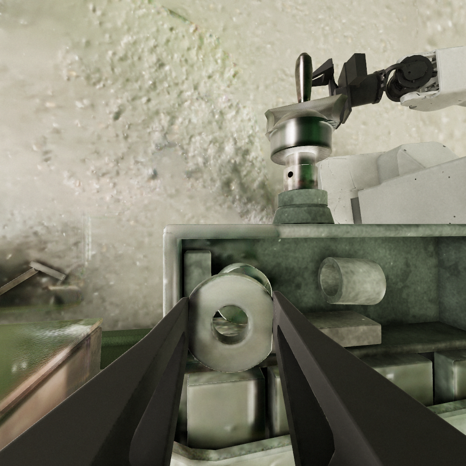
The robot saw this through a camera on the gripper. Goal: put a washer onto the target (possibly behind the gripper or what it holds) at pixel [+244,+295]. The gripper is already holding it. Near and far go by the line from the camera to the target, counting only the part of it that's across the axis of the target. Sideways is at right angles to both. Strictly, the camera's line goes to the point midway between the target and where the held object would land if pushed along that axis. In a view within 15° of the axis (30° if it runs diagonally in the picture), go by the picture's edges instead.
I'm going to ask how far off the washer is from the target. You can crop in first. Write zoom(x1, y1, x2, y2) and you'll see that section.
zoom(130, 220, 310, 400)
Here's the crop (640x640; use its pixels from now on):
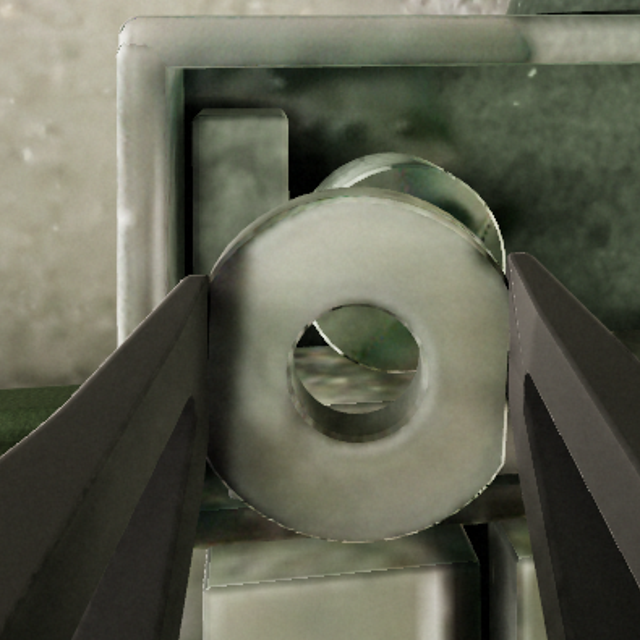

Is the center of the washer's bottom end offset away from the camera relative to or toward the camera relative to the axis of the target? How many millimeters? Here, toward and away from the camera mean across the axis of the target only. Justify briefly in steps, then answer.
Leading end at (356, 350), target at (405, 269)
Gap along the axis ≈ 41.7 mm
Pushed straight on, it lands at (328, 271)
Its miss has a component of 36.9 px toward the camera
Scale that way ≈ 5.14 px/mm
Offset = 36.9 / 5.14 = 7.2 mm
Answer: Toward, 7.2 mm

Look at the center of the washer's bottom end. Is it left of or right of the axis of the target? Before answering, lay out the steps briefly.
Leading end at (356, 350), target at (405, 269)
Gap along the axis ≈ 41.7 mm
Pushed straight on, it lands at (328, 271)
Its miss has a component of 68.8 px left
Scale that way ≈ 5.28 px/mm
Offset = 68.8 / 5.28 = 13.0 mm
Answer: Left

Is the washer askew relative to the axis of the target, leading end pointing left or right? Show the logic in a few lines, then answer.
Leading end at (356, 350)
10 mm back along its center line: (356, 383)
If it were straight, that would be at (366, 378)
The difference has a component of 11.8 px left
At about 8.07 px/mm, that's 11.8 / 8.07 = 1.5 mm
Its tail end leans asin(1.5 / 10) = 9° that way, so its leading end points right
Answer: Right

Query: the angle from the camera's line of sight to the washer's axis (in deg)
23 degrees
